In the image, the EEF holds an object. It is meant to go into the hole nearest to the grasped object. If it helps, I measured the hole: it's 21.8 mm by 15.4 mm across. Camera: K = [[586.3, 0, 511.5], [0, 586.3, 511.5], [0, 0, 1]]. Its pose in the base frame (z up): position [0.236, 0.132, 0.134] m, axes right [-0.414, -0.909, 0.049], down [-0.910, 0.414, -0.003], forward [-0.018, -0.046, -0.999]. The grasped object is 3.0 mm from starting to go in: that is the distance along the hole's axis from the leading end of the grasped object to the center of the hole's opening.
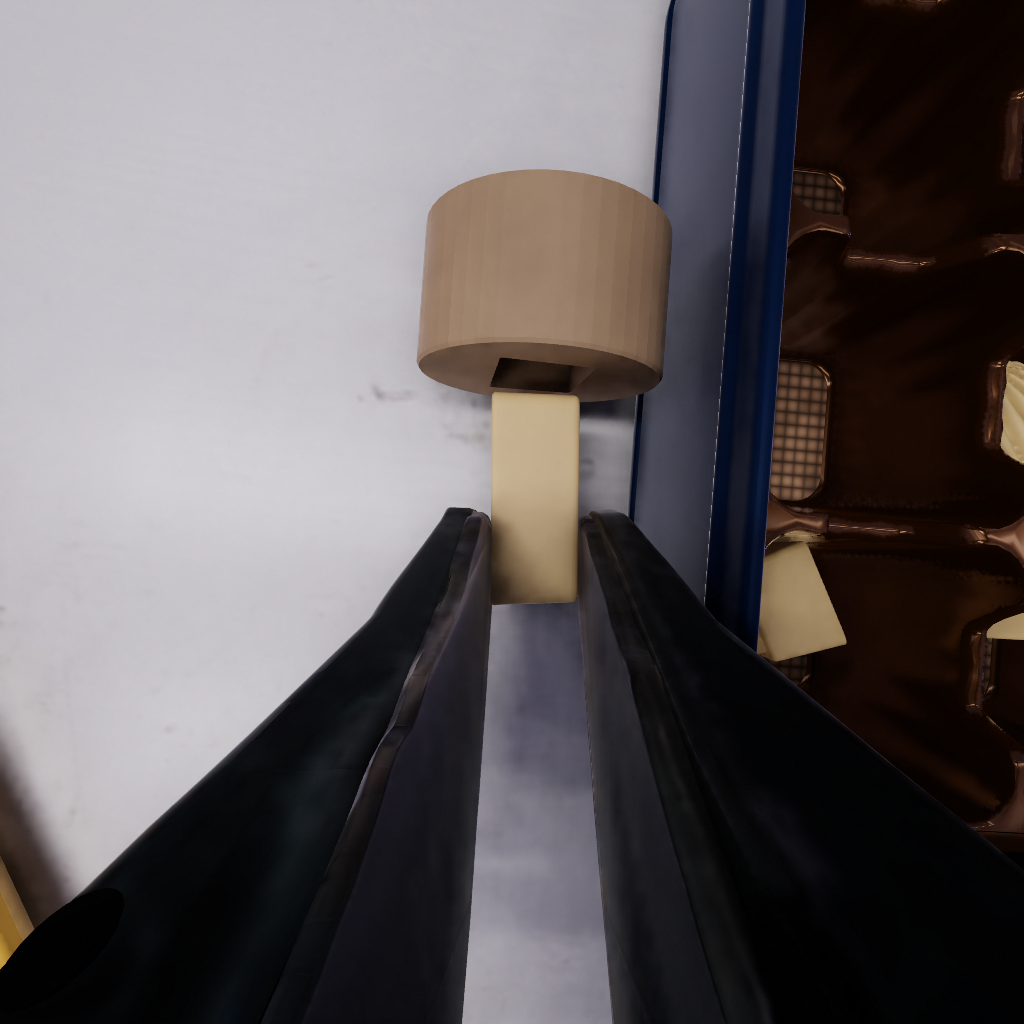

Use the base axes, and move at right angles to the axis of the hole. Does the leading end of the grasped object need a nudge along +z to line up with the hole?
Yes
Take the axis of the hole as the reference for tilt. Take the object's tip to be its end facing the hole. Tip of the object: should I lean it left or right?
Right.
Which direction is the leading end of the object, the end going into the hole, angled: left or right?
left
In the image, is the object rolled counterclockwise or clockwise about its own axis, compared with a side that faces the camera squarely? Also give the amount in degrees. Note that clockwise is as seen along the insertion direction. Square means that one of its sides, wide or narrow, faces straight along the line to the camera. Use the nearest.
Counterclockwise, 1°
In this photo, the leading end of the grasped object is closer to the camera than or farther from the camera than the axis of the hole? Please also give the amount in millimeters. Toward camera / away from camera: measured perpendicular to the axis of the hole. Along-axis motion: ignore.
Farther, 3.9 mm
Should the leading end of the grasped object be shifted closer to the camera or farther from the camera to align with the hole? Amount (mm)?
Closer, 3.9 mm
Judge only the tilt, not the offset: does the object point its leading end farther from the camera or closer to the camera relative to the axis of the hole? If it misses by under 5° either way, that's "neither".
neither
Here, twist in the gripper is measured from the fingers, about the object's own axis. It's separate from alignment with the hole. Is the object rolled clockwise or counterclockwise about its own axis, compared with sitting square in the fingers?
Counterclockwise
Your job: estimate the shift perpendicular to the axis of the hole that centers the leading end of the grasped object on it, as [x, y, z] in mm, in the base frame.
[0.2, 0.4, 3.9]
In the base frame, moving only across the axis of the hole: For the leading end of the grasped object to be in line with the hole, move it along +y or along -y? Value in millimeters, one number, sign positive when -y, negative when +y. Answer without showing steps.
-0.4
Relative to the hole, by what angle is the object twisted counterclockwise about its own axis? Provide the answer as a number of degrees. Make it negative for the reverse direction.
10
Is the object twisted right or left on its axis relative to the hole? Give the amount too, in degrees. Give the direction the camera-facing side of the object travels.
Left, 10°
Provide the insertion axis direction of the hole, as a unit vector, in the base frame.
[0.88, -0.48, 0.00]
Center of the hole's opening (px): (538, 378)
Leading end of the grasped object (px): (537, 399)
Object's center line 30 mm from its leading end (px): (536, 565)
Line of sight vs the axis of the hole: 77°
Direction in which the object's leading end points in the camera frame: [0.00, -1.00, -0.03]
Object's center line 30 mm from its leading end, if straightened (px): (525, 565)
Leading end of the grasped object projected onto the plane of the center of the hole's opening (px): (538, 383)
